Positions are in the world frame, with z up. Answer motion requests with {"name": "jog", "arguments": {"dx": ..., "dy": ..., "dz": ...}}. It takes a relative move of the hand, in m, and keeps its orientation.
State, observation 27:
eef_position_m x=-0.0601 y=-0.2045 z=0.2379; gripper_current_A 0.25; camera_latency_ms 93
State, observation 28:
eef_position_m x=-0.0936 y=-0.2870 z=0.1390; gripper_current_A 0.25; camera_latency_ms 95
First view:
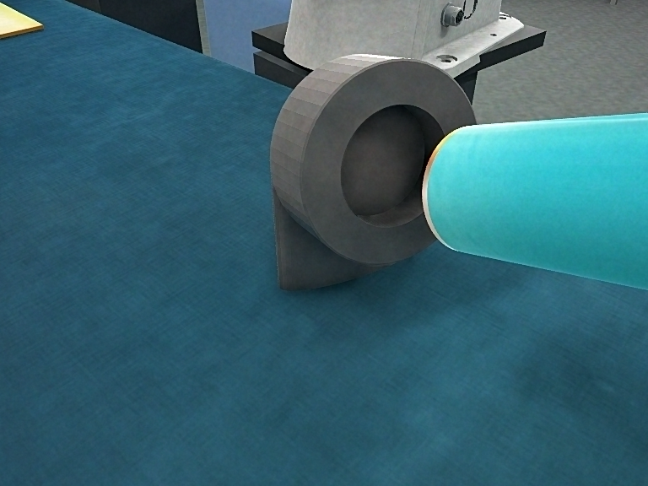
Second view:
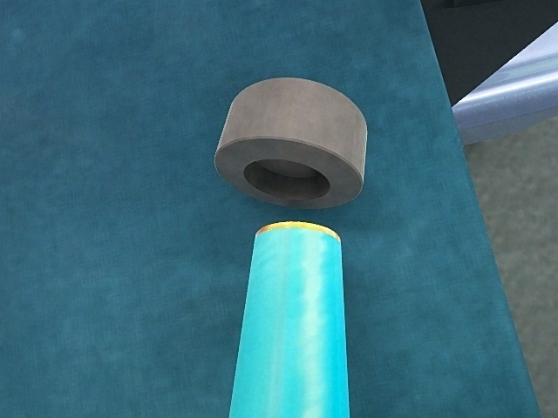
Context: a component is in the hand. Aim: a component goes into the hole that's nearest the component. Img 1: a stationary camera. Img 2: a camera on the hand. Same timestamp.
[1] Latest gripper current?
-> 0.25 A
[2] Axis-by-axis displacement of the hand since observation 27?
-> x=-0.0335 y=-0.0825 z=-0.0989
